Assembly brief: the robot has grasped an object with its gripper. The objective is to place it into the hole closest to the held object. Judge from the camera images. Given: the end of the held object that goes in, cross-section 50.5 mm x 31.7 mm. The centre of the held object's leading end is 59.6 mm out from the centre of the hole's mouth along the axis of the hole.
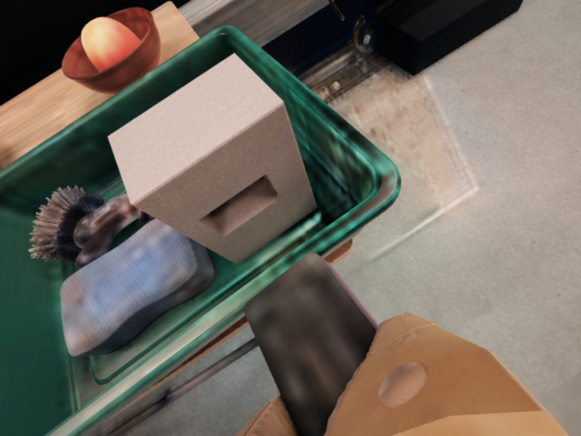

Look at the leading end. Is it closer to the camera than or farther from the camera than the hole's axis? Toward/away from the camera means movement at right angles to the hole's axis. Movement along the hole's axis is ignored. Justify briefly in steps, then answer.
Leading end at (288, 283), hole at (242, 208)
Gap along the axis ≈ 59.6 mm
Pushed straight in, it lands at (243, 210)
Its miss has a component of 2.1 px farther from the camera
Scale that way ≈ 0.85 px/mm
Offset = 2.1 / 0.85 = 2.5 mm
Answer: farther
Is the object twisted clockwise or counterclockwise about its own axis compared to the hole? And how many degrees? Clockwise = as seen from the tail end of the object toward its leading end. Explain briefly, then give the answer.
Across its leading end, its midline runs from (257, 308) to (321, 257)
Matched to the hole, that would run from (254, 307) to (322, 259)
So it's rolled about 9° counterclockwise
Answer: counterclockwise, 9°
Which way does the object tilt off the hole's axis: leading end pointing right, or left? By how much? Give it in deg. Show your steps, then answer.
Leading end at (288, 283)
50 mm back along its center line: (340, 370)
If it were straight, that would be at (342, 368)
The difference has a component of 2.6 px left
At about 2.13 px/mm, that's 2.6 / 2.13 = 1.2 mm
Its tail end leans asin(1.2 / 50) = 1° that way, so its leading end points right
Answer: right, 1°
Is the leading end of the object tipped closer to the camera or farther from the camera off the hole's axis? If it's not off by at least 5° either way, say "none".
farther
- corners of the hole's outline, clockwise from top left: (198, 220), (266, 173), (280, 197), (222, 237)
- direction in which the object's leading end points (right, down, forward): [-0.48, -0.67, 0.57]
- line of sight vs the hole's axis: 55°
